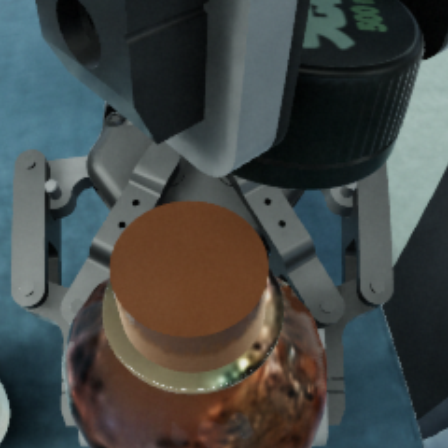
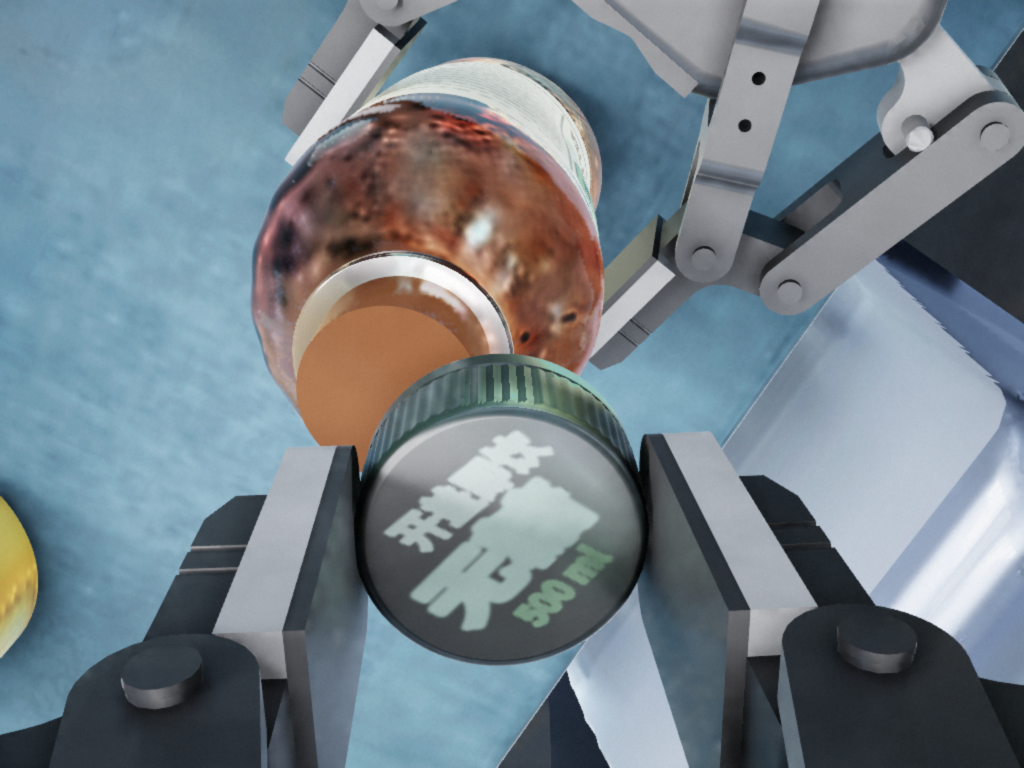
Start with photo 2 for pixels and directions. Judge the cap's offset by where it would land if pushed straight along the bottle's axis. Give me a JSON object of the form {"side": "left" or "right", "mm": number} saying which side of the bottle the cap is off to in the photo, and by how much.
{"side": "right", "mm": 15.5}
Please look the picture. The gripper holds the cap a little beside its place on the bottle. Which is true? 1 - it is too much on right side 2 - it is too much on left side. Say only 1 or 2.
1
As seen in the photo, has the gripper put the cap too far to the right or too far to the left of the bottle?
It has put it too far to the right.
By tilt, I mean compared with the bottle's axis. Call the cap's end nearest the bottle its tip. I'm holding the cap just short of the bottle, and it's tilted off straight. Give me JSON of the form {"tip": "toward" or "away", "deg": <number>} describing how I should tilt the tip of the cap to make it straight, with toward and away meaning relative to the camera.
{"tip": "toward", "deg": 1.6}
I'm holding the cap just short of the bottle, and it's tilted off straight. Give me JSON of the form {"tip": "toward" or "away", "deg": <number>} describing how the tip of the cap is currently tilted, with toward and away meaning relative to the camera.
{"tip": "away", "deg": 1.6}
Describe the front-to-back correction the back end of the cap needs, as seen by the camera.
Leaning away from the camera
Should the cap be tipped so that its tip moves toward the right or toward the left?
Its tip should move toward the right.
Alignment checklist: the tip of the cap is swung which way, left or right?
left
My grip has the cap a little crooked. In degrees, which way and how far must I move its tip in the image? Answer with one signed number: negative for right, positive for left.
-3.4°
